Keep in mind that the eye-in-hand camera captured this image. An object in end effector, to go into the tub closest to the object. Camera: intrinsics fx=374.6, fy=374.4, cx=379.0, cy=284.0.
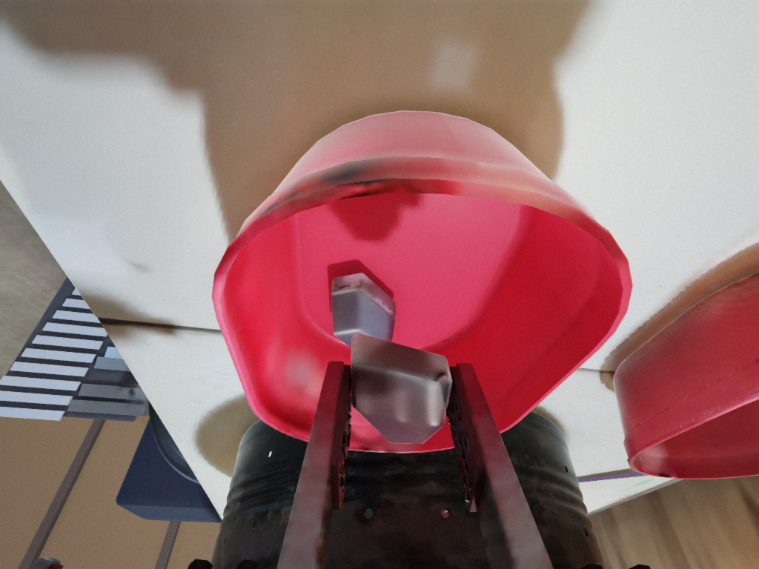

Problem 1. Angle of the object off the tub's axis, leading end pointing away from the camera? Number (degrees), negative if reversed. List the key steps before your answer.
If it were straight, the object would be seen about 64° from end-on
It's seen about 53° from end-on
Its tail end leans 64 - 53 = 11° toward the camera, so its leading end points away from the camera
Final answer: +11
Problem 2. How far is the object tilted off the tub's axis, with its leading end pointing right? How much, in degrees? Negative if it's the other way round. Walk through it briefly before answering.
Leading end at (398, 379)
10 mm back along its center line: (399, 404)
If it were straight, that would be at (399, 407)
The difference has a component of 0.1 px right
At about 2.96 px/mm, that's 0.1 / 2.96 = 0.0 mm
Its tail end leans asin(0.0 / 10) = 0° that way
Final answer: 0
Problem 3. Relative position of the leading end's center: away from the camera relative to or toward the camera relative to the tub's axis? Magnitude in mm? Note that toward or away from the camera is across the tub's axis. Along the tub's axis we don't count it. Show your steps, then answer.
Leading end at (398, 379), tub at (399, 381)
Gap along the axis ≈ 10.7 mm
Pushed straight in, it lands at (398, 353)
Its miss has a component of 27.5 px toward the camera
Scale that way ≈ 1.2 px/mm
Offset = 27.5 / 1.2 = 22.9 mm
Final answer: Toward, 22.9 mm
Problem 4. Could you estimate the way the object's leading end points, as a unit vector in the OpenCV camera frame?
[0.02, -0.62, 0.78]
